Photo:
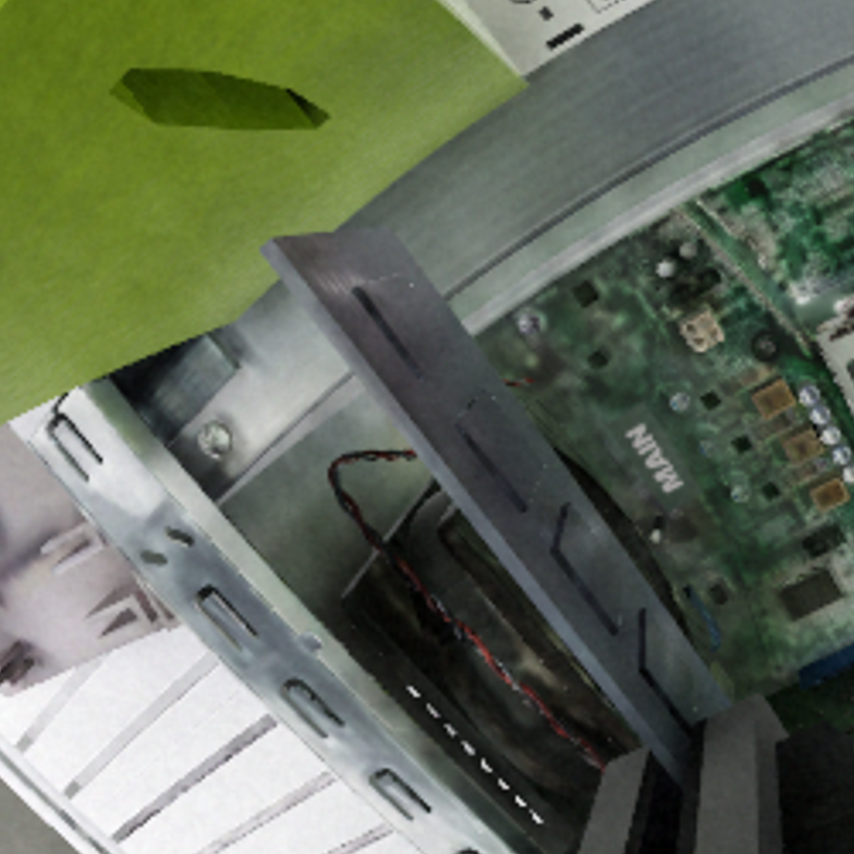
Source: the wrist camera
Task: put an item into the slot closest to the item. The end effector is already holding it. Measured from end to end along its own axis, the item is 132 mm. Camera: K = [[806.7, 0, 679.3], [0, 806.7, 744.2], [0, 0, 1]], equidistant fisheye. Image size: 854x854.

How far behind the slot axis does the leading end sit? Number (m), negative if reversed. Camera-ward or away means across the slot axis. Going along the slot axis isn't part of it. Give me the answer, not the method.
0.017
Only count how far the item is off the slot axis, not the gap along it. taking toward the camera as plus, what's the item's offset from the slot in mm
-17 mm
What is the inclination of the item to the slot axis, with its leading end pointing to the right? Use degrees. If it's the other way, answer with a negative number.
1
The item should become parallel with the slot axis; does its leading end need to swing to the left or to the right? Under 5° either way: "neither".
neither
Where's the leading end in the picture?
[336, 234]
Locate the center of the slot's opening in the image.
[243, 105]
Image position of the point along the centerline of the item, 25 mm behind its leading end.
[500, 454]
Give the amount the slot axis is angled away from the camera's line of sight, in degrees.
67
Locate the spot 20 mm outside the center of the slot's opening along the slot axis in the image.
[411, 322]
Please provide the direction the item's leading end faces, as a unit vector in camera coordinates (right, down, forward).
[-0.51, -0.67, -0.54]
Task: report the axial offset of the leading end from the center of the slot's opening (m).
0.008
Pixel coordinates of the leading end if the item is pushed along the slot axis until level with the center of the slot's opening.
[282, 165]
